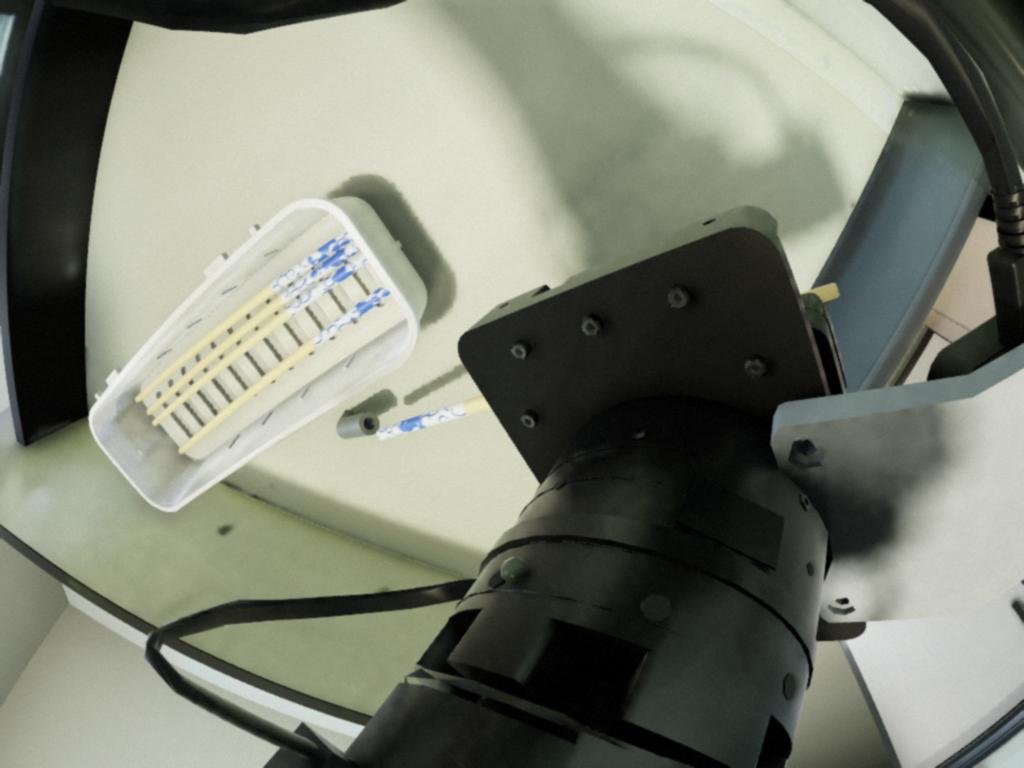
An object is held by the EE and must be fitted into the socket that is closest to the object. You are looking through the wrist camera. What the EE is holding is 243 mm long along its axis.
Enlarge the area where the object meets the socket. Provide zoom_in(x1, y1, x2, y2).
zoom_in(310, 380, 410, 480)
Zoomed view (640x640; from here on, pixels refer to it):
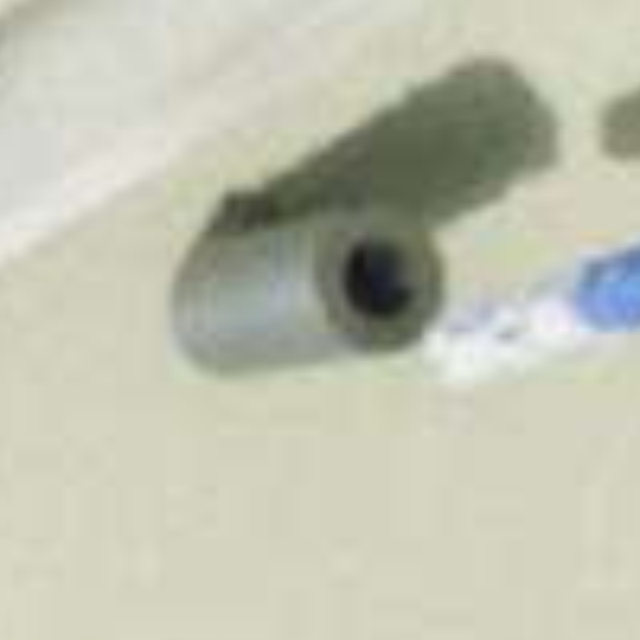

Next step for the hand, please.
Tilt the object's back end 5° down in the image and 7° towards the camera, pivoting on its leading end. Move the object 7 mm up in the image and 3 mm towards the camera. Then guide it straight in.
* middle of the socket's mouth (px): [380, 279]
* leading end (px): [452, 348]
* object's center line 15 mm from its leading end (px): [546, 319]
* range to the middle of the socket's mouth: 30.3 cm
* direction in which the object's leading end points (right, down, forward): [-0.74, 0.25, 0.62]
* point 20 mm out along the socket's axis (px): [482, 258]
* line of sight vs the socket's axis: 27°
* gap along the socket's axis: 7 mm
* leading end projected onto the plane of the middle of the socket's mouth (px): [419, 353]
